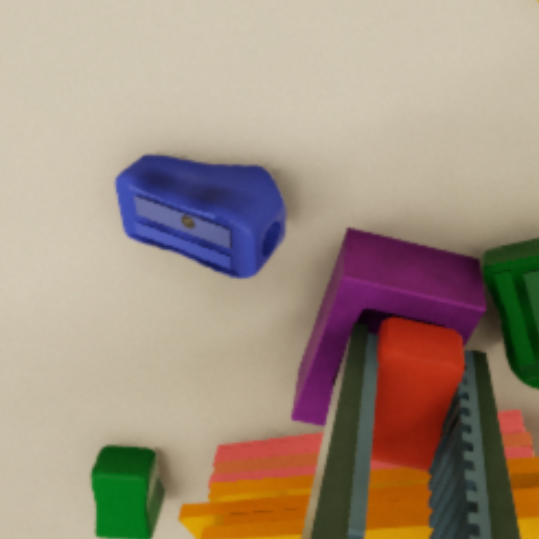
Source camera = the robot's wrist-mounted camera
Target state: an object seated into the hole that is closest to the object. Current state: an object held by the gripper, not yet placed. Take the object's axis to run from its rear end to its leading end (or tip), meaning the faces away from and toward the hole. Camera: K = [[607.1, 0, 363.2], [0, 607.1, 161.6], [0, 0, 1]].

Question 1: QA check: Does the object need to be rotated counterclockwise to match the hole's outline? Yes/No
No
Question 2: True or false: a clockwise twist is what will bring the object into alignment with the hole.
True
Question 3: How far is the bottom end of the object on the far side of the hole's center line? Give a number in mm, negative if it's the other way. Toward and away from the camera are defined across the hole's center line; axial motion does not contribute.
0
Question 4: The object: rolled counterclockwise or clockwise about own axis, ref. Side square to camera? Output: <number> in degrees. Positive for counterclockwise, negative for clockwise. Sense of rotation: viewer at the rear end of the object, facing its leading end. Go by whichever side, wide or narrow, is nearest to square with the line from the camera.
-14
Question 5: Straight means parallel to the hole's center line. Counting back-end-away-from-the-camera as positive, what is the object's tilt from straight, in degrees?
-3 degrees
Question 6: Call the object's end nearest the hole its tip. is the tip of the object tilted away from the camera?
yes
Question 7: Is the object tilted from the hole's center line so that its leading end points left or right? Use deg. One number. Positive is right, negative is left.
+1
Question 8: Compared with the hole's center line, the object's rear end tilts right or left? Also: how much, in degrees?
Left, 1 deg
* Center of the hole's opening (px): (384, 363)
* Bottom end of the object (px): (404, 371)
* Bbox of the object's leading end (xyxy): [356, 315, 459, 417]
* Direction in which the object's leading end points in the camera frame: [0.07, -0.52, 0.85]
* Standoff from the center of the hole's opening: 2 mm
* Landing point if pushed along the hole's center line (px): (404, 364)
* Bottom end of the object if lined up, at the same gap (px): (384, 370)
